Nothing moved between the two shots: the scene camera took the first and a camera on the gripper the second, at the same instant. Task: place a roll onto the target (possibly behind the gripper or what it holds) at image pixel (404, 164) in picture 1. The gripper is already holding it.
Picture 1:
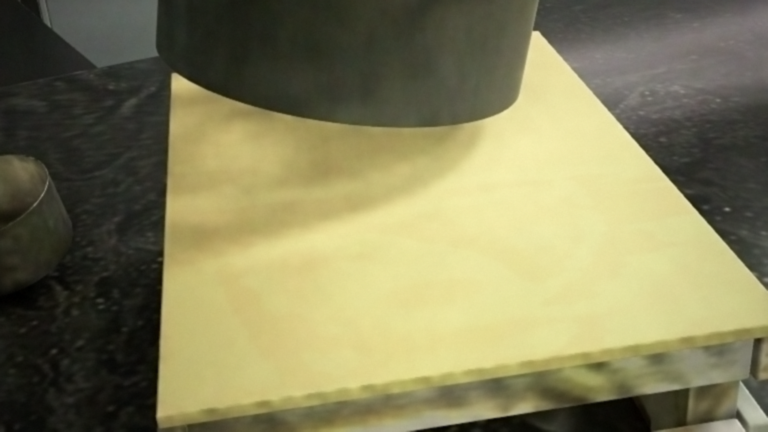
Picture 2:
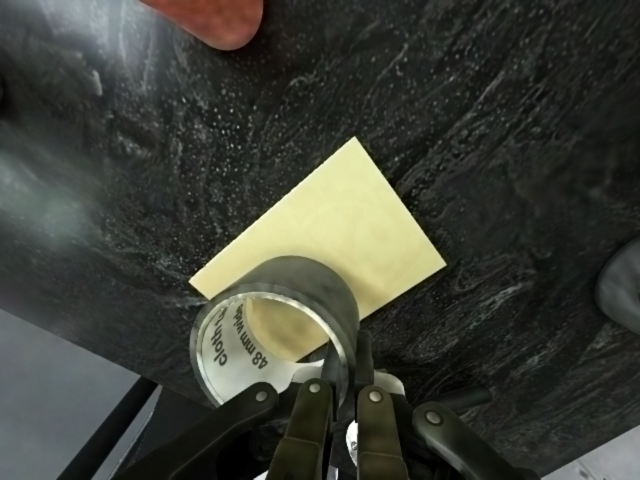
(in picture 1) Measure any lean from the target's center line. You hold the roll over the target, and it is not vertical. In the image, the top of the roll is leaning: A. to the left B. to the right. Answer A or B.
B
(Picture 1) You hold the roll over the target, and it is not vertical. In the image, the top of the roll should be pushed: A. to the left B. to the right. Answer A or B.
A
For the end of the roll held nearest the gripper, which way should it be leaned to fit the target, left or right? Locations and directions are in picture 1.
left
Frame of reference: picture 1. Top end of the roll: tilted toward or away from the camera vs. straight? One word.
away
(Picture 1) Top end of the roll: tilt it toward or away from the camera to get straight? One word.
toward
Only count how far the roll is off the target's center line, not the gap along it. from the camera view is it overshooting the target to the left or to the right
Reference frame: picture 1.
to the left
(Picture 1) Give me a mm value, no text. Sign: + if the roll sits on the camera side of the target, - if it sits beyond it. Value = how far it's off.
-24
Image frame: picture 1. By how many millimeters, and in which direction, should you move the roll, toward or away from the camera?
24 mm toward the camera
